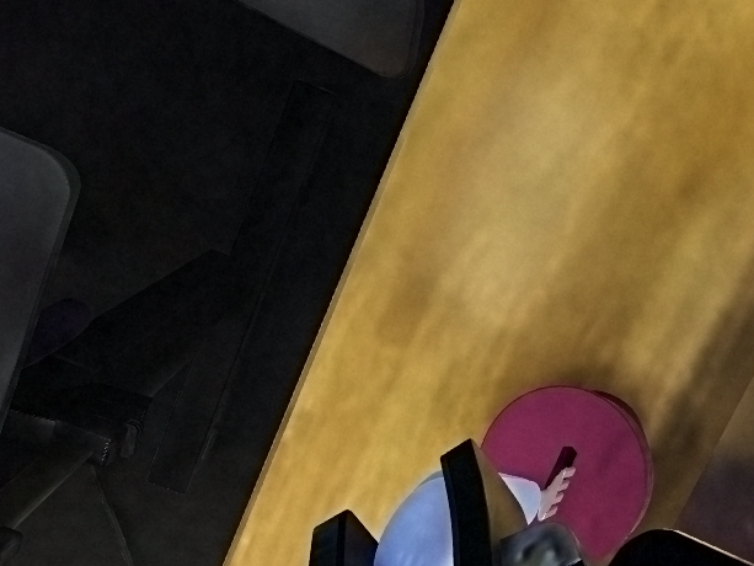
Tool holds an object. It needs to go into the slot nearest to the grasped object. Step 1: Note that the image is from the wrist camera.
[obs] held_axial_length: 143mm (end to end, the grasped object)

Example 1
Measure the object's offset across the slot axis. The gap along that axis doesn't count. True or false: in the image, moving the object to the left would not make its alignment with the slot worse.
True
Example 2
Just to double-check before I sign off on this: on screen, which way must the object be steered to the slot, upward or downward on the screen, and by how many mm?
Upward, 4.4 mm
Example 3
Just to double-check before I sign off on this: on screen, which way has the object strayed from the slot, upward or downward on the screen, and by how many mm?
Downward, 4.4 mm
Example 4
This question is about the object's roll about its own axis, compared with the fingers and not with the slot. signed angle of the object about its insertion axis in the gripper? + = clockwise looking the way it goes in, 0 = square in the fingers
-33°
